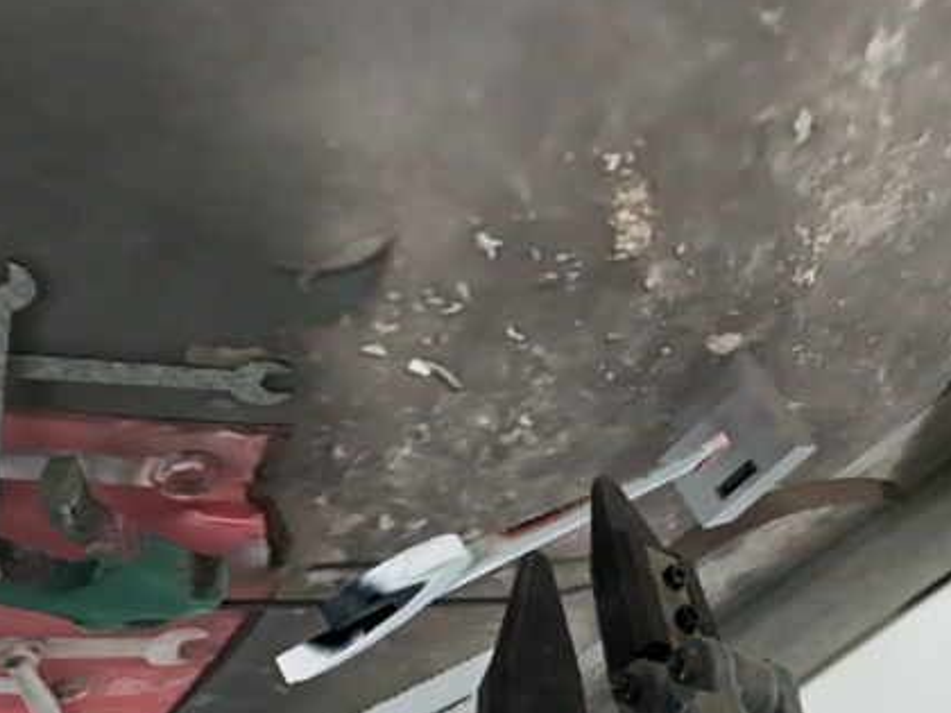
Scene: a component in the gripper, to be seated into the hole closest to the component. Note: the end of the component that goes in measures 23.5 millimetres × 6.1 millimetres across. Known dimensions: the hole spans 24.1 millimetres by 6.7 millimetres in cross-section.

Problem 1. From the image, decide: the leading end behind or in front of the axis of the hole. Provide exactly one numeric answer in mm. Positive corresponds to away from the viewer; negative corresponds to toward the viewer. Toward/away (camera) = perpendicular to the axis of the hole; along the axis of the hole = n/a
-5

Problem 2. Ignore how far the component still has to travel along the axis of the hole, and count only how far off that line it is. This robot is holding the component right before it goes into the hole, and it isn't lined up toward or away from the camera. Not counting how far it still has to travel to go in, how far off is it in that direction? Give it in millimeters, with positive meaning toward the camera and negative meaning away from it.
+5 mm

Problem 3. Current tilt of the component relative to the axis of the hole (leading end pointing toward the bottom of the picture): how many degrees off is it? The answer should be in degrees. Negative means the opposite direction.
-8

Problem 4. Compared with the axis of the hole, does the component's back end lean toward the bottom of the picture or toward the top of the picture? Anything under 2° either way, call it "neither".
Down

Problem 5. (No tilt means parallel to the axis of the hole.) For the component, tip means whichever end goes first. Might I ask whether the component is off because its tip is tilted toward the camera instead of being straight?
No
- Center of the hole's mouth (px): [736, 479]
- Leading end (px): [714, 450]
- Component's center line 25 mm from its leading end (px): [698, 457]
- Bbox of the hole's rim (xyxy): [716, 460, 755, 498]
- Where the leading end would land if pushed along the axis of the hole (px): [741, 450]
